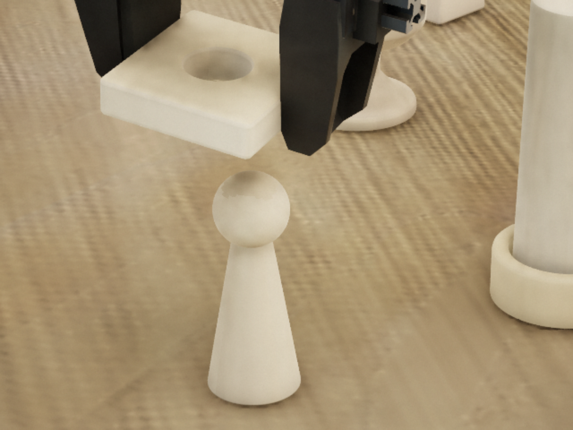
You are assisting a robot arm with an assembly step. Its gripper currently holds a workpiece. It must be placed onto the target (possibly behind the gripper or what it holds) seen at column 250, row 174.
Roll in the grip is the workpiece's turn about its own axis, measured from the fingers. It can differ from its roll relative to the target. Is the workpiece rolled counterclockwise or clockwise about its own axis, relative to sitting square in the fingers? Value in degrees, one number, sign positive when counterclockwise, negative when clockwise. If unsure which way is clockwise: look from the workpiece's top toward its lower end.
1
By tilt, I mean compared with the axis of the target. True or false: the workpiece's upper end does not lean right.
false
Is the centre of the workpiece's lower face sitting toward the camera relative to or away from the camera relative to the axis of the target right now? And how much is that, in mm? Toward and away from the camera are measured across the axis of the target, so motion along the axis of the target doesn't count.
Away, 5.2 mm
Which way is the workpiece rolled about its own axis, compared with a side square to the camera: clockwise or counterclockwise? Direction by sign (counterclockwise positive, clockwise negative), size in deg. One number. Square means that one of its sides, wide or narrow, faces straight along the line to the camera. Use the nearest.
-29
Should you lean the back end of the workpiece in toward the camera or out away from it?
away
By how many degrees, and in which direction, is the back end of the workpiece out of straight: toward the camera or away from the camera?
7°, toward the camera
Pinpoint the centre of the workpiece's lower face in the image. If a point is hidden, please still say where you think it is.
(218, 99)
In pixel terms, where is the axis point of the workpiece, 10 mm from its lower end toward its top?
(218, 64)
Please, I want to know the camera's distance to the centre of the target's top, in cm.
49.3 cm
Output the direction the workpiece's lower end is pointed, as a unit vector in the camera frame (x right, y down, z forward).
[-0.04, 0.84, 0.54]
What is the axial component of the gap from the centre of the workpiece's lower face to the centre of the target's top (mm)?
18.8 mm
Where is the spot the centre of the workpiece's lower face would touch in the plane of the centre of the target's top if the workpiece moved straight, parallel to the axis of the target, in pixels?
(220, 166)
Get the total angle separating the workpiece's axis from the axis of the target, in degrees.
7 degrees
